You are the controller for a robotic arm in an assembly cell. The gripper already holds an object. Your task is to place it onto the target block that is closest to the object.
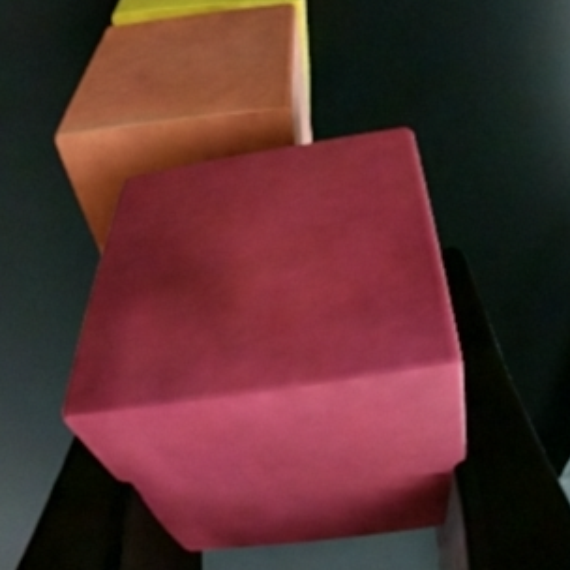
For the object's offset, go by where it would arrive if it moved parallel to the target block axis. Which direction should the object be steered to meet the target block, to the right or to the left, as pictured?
It should be steered to the left.

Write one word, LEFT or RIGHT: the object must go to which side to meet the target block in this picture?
LEFT

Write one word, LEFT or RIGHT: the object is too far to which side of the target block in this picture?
RIGHT

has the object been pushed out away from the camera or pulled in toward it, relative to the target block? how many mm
pulled in toward the camera, 5.7 mm

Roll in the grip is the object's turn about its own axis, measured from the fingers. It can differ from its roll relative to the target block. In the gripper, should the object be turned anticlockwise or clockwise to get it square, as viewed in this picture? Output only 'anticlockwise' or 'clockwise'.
clockwise

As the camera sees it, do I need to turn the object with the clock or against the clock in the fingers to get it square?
with

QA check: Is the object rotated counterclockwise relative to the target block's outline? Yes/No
Yes

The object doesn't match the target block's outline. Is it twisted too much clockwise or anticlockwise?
anticlockwise

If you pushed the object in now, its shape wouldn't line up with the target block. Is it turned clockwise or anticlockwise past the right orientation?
It's turned anticlockwise past it.
